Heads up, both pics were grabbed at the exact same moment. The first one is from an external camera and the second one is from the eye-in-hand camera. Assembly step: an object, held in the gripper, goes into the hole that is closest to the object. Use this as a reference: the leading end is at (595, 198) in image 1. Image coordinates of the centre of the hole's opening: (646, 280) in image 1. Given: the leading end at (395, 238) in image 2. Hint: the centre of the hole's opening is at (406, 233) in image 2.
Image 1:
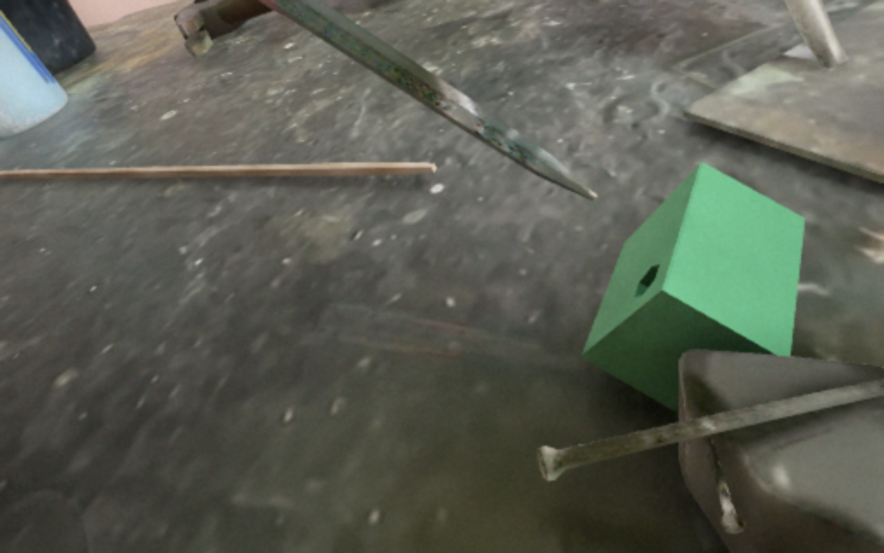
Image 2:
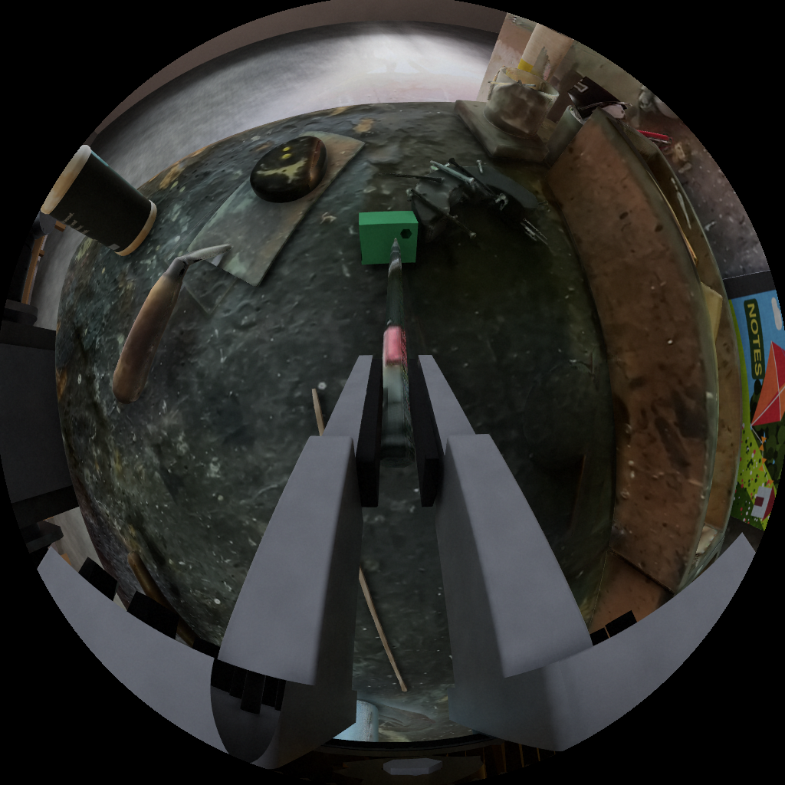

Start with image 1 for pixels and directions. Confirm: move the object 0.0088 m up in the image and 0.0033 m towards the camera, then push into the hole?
Not yet. That move goes the wrong way. Tilt the object's rear end 4° down in the image and 5° towards the camera, pivoting on its leading end. Shift the object 0.0088 m down in the image and 0.0033 m towards the camera. Then guide it straight in.
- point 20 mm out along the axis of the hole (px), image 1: (555, 229)
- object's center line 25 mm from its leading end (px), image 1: (489, 130)
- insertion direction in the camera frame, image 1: [0.86, 0.50, -0.06]
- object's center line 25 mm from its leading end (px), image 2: (395, 259)
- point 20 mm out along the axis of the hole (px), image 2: (410, 247)
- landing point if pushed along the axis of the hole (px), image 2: (392, 228)
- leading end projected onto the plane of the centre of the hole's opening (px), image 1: (668, 239)
